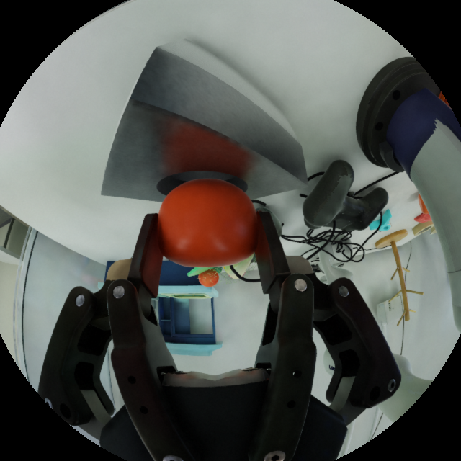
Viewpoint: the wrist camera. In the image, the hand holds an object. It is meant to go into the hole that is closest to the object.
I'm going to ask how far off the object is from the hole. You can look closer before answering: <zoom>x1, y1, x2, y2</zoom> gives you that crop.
<zoom>110, 110, 310, 310</zoom>
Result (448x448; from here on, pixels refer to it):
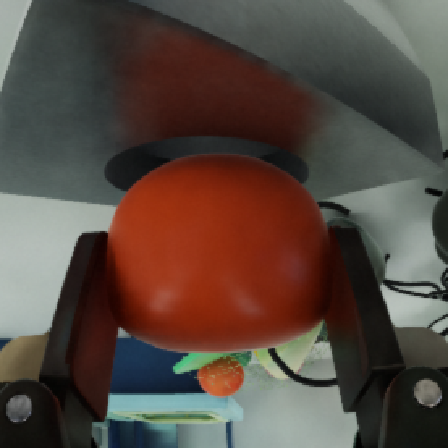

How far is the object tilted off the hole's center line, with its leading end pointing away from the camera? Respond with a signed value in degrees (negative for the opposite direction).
-0.7

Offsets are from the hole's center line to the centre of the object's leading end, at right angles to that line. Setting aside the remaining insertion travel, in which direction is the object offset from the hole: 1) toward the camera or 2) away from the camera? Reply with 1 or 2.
1

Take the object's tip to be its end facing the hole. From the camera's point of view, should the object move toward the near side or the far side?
Toward the far side.

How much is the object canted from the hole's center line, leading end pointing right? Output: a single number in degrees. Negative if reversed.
-0.5

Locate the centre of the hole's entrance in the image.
(206, 177)

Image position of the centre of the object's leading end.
(217, 173)

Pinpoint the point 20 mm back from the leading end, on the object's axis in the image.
(217, 249)

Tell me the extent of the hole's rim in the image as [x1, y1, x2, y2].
[104, 136, 308, 203]

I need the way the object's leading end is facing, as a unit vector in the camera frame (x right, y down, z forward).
[-0.03, -1.00, 0.07]

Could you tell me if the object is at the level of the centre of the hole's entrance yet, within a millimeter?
Yes

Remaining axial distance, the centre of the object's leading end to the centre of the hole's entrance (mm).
1 mm

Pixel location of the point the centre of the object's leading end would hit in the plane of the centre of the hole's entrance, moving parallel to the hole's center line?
(217, 171)

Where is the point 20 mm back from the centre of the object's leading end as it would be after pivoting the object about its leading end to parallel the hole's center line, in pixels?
(217, 249)
